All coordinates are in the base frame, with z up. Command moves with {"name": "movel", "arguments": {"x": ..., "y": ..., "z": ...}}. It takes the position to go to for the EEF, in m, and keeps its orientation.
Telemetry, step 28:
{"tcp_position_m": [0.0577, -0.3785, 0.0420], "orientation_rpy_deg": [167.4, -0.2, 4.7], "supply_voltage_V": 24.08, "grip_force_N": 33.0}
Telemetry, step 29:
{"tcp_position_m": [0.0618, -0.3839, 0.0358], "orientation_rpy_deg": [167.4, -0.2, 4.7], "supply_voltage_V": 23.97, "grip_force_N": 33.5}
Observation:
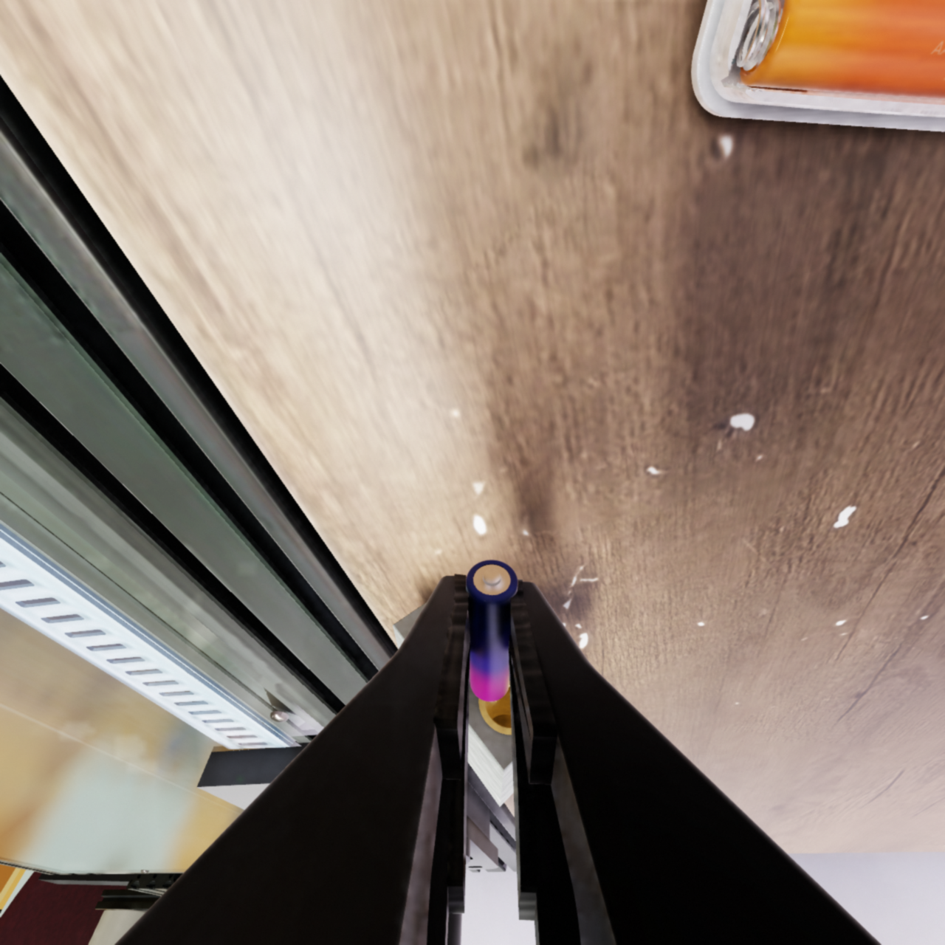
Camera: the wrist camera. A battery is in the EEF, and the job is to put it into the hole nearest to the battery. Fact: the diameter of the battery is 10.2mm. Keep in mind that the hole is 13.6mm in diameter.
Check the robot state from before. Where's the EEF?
[0.0618, -0.3839, 0.0358]
